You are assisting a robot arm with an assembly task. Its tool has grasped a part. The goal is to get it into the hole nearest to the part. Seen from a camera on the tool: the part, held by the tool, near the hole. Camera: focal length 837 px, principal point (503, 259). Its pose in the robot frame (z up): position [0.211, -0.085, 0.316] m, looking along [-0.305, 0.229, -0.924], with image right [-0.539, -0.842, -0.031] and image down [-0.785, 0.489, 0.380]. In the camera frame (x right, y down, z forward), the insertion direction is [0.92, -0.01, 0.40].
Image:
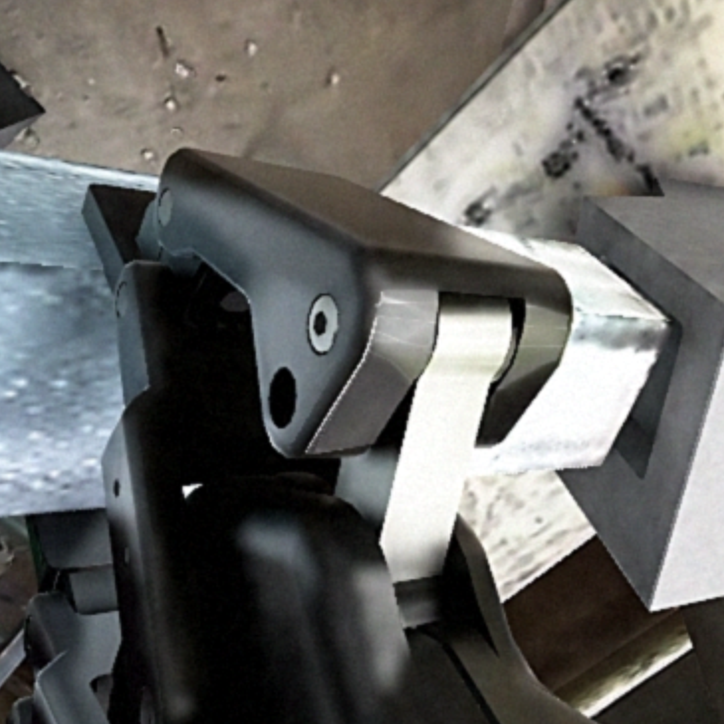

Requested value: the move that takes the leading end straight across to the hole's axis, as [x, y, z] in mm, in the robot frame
[-3.8, 2.7, 1.1]

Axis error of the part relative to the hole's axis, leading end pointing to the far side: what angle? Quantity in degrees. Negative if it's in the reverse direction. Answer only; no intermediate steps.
+18

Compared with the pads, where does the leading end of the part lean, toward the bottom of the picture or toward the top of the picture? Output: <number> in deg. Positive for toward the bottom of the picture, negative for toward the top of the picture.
0

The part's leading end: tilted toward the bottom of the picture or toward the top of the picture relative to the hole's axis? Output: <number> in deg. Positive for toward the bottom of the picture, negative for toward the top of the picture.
+4

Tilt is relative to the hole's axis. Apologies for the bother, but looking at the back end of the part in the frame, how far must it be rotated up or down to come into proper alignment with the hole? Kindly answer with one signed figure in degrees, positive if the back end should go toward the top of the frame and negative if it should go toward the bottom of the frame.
-4°

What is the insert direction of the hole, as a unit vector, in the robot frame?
[-0.61, -0.69, -0.40]

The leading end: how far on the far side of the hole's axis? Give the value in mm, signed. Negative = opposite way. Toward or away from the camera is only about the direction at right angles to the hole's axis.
-1.4

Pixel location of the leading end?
(585, 351)

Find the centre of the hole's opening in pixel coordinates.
(620, 363)

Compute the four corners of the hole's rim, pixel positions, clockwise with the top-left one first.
(600, 253), (685, 326), (643, 483), (570, 392)

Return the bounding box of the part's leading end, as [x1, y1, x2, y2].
[511, 241, 676, 468]

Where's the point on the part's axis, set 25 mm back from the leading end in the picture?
(528, 348)

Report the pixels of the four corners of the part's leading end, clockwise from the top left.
(573, 241), (676, 322), (598, 468), (511, 375)

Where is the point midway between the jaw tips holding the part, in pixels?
(101, 322)

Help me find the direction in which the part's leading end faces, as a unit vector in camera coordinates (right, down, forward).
[0.75, 0.10, 0.65]

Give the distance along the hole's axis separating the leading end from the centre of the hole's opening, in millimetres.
13.4

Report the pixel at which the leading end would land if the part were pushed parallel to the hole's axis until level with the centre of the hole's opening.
(622, 349)

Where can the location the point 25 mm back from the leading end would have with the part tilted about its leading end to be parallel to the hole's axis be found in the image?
(514, 356)
